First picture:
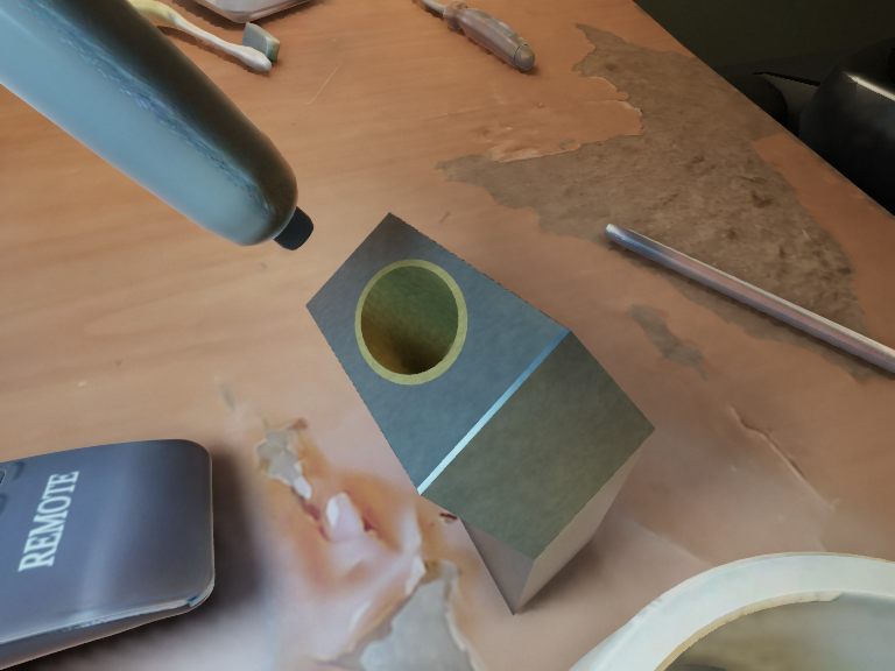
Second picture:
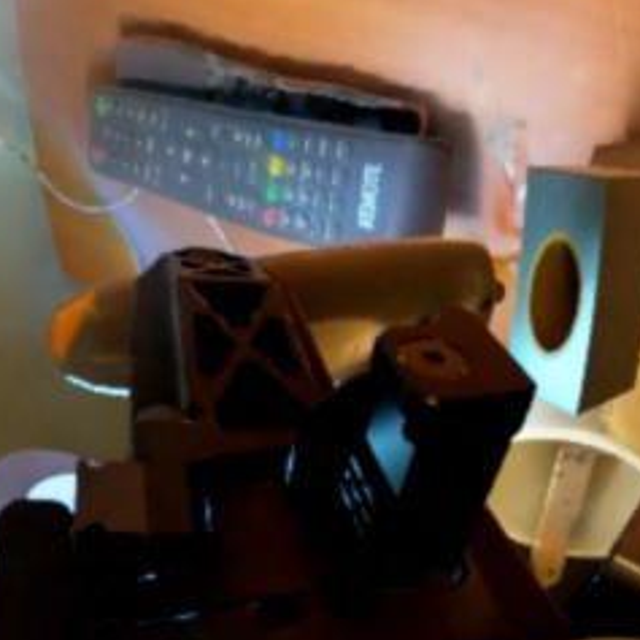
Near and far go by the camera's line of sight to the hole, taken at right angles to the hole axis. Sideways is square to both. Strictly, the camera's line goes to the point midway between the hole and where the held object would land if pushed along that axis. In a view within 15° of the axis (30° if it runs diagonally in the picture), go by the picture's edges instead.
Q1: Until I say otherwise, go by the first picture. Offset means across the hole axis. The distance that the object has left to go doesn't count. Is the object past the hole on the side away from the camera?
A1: Yes
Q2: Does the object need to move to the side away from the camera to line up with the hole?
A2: No
